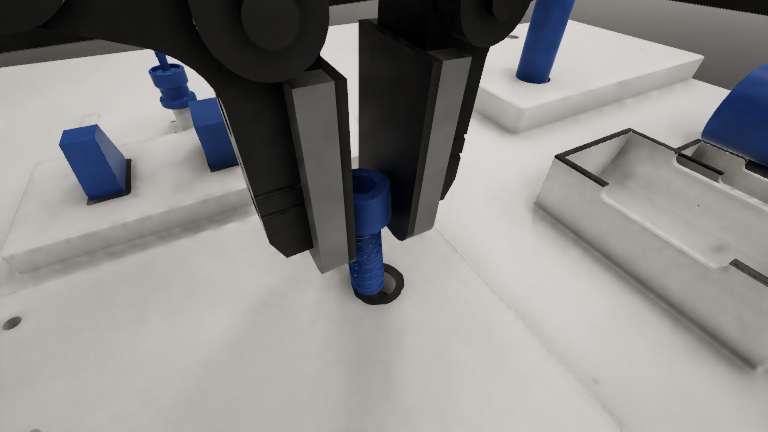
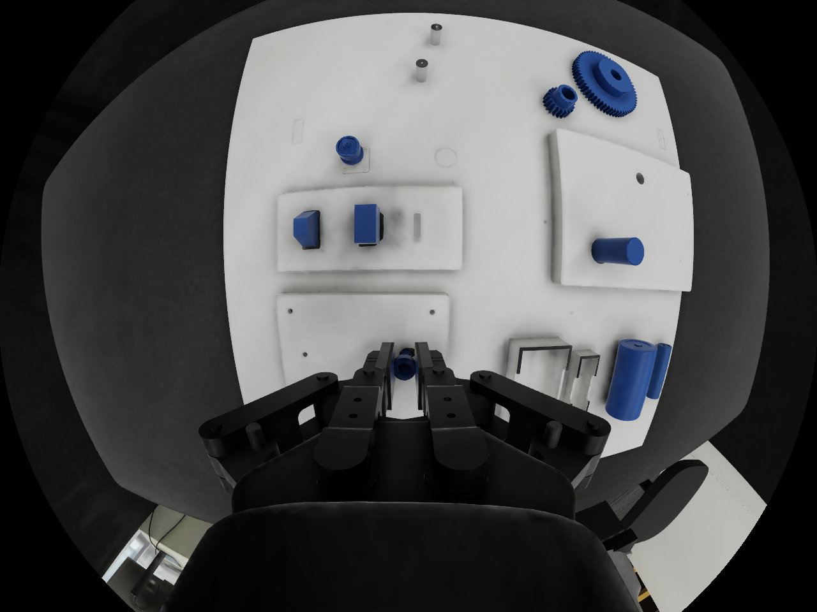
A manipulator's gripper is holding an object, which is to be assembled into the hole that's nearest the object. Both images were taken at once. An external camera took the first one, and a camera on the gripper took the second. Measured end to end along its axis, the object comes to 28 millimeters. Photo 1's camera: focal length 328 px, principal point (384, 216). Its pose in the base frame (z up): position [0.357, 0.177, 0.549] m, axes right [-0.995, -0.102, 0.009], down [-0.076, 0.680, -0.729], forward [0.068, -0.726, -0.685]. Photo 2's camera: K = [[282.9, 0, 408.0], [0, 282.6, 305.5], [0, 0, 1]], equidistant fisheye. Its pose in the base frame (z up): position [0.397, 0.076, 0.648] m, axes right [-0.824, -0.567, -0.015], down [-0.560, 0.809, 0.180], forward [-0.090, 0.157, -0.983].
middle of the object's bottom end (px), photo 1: (368, 282)
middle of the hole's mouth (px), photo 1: (377, 282)
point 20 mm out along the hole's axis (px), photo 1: (377, 225)
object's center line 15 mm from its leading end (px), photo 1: (363, 236)
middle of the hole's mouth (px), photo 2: (408, 357)
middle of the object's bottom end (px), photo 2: (405, 356)
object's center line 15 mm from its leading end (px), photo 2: (404, 362)
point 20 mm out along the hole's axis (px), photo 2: (408, 369)
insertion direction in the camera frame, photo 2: [0.01, -0.18, 0.98]
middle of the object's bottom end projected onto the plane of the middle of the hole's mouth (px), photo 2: (405, 355)
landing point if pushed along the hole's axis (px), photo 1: (368, 283)
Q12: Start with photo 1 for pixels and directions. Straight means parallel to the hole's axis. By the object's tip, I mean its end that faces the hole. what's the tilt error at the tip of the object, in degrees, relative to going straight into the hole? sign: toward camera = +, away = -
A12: +6°
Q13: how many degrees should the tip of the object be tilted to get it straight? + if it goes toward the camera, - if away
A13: -6°
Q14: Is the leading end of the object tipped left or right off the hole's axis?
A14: right
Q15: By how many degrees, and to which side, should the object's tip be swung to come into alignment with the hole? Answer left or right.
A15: 2 degrees, left
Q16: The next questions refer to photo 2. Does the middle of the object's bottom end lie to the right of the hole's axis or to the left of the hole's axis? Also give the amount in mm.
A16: 2 mm left
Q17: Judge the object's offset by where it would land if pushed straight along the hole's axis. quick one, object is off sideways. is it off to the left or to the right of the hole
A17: to the left
